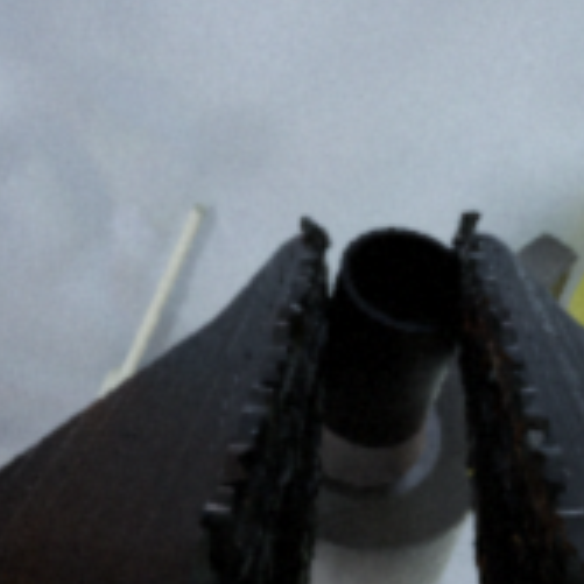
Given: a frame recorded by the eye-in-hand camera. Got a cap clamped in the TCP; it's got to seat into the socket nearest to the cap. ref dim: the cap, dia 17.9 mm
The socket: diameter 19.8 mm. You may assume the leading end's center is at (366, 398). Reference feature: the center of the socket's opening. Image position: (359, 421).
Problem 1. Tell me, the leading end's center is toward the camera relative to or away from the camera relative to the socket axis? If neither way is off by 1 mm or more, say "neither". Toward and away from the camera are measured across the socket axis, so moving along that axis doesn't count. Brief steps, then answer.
Leading end at (366, 398), socket at (359, 421)
Gap along the axis ≈ 3.4 mm
Pushed straight in, it lands at (361, 412)
Its miss has a component of 9.9 px away from the camera
Scale that way ≈ 5.81 px/mm
Offset = 9.9 / 5.81 = 1.7 mm
=> Away
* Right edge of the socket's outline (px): (425, 445)
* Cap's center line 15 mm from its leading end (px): (390, 328)
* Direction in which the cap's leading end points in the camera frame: [-0.21, 0.79, 0.57]
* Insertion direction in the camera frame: [-0.19, 0.78, 0.59]
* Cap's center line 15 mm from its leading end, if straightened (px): (388, 330)
